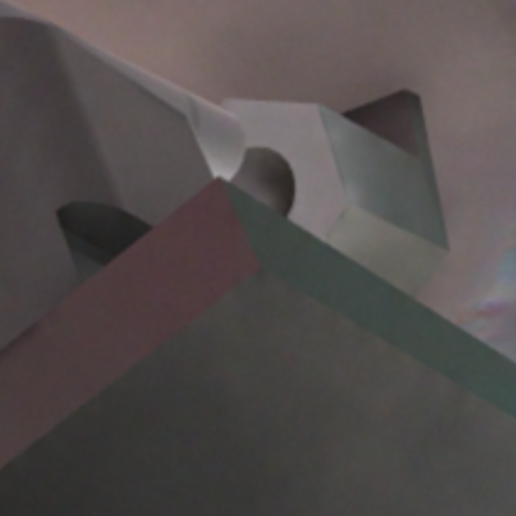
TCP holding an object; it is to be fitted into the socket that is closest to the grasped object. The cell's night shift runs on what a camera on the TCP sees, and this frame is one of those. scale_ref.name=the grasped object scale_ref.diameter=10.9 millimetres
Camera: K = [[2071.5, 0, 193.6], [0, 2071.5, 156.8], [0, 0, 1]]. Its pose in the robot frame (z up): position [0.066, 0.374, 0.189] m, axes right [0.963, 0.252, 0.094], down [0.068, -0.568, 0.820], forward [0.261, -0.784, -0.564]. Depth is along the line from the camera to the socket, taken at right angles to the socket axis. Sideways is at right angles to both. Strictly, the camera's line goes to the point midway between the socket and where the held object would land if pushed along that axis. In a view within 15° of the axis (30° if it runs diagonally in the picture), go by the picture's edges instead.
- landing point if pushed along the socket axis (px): (301,193)
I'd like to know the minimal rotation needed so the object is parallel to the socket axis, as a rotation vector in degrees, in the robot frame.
[0, 0, 0]
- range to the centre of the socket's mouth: 29.5 cm
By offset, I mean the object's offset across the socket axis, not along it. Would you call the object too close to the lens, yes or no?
Yes
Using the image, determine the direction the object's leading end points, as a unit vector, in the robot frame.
[0.74, -0.64, -0.21]
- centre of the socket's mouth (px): (251,194)
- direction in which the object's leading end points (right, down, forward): [0.53, 0.24, 0.81]
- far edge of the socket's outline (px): (214,177)
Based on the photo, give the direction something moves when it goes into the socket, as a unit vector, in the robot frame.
[0.74, -0.64, -0.20]
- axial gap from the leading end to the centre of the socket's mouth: 23.7 mm
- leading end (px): (212,150)
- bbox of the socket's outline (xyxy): [209, 146, 295, 244]
